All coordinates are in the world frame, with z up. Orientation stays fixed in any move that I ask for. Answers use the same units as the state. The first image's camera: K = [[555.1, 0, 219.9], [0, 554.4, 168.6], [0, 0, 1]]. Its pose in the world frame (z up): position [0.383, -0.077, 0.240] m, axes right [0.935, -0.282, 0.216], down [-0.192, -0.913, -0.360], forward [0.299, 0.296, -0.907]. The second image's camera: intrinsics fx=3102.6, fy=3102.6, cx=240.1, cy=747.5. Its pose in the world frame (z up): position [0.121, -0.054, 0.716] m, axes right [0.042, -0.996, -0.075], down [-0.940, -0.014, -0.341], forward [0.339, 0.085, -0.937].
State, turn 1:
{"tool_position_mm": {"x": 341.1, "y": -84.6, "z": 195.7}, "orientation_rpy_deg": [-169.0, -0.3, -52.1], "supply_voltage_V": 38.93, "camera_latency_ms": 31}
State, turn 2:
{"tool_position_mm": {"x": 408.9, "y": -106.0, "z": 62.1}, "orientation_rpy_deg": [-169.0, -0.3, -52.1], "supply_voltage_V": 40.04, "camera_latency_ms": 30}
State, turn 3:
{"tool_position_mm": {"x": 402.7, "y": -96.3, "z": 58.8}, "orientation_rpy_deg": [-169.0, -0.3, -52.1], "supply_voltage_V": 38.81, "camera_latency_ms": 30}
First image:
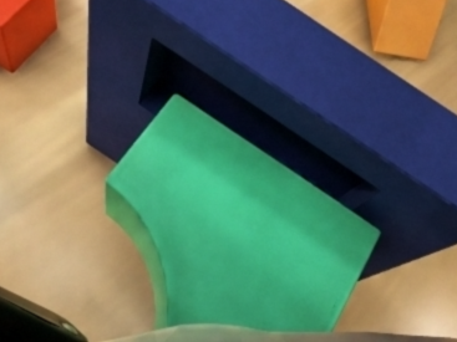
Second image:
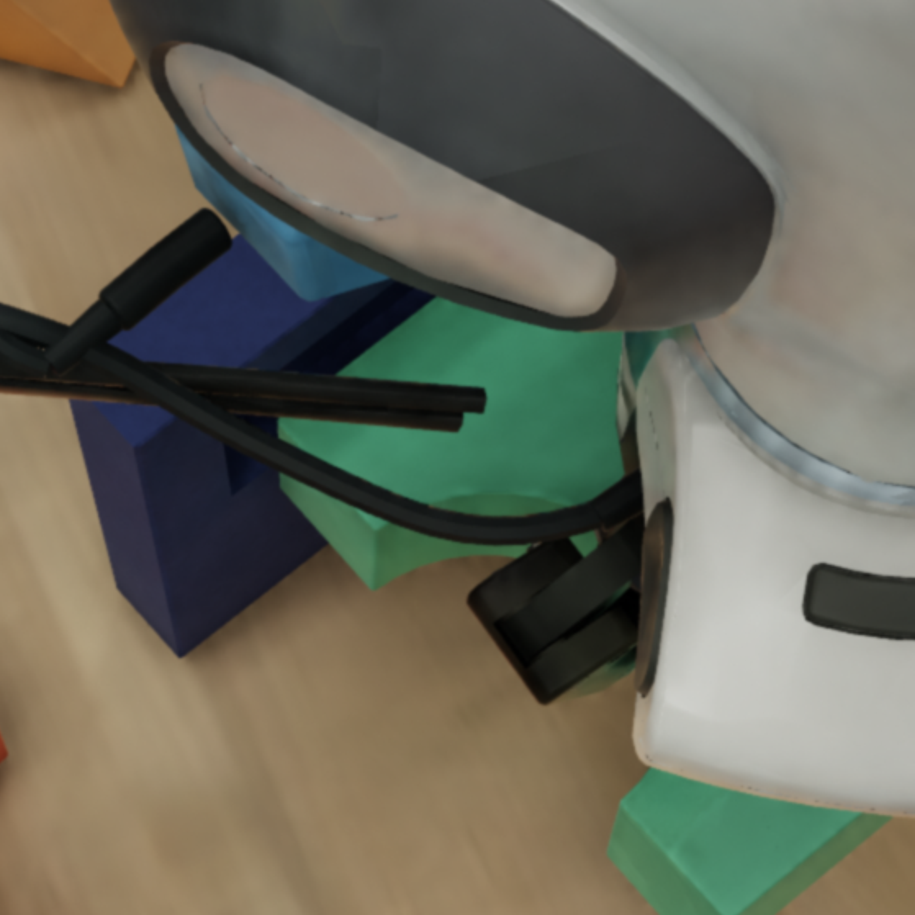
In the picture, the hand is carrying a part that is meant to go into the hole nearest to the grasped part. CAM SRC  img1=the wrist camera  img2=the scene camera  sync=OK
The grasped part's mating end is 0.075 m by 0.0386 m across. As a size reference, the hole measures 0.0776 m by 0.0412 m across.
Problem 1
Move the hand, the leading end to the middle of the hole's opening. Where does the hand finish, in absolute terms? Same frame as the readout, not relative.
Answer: {"x": 396.7, "y": -87.1, "z": 70.5}

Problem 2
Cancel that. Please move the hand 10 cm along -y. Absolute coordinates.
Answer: {"x": 402.7, "y": -196.3, "z": 58.8}

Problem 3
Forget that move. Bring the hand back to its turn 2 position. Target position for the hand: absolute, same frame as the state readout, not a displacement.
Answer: {"x": 408.9, "y": -106.0, "z": 62.1}
